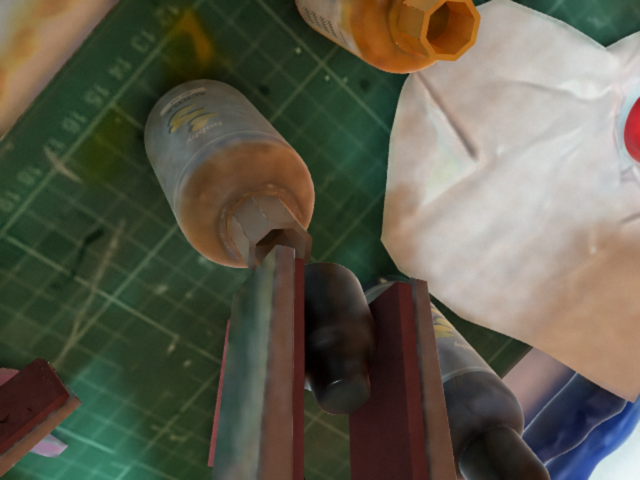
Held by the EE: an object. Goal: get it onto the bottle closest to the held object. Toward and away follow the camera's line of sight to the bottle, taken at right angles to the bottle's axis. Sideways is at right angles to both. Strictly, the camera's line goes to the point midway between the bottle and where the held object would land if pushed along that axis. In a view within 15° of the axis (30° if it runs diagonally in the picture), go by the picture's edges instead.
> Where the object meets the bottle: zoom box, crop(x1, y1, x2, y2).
crop(220, 160, 480, 420)
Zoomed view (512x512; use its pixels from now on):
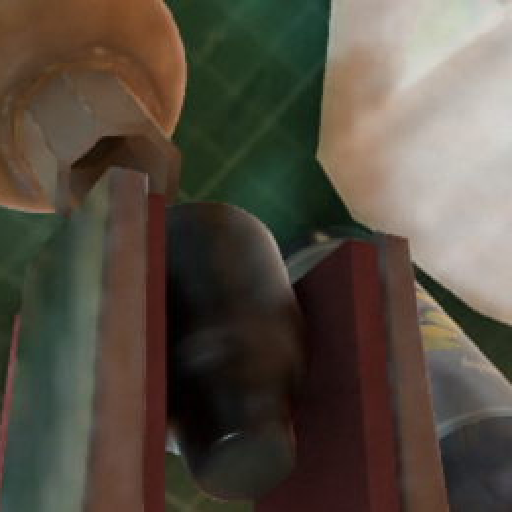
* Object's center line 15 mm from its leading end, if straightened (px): (241, 353)
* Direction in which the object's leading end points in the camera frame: [-0.20, -0.58, 0.79]
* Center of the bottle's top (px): (118, 182)
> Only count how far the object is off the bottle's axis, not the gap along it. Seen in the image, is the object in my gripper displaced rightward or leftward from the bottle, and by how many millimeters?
Rightward, 0.6 mm
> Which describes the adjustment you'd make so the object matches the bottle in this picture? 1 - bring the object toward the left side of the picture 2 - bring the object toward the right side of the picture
1
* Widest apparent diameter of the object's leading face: 187 px
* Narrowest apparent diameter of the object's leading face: 138 px
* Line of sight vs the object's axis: 42 degrees
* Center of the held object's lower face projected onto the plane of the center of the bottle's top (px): (150, 219)
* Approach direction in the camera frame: [-0.35, -0.45, 0.82]
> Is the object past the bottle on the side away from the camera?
Yes
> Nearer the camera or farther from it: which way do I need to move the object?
Nearer the camera.
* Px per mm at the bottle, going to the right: 9.3
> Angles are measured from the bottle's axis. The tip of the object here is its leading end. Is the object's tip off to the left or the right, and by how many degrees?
The right, 12°
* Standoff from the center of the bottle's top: 11.6 mm
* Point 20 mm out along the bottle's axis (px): (182, 277)
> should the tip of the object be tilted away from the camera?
yes
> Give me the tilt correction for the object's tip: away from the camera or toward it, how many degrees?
Away from the camera, 3°
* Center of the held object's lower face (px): (186, 272)
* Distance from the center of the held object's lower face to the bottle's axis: 6.4 mm
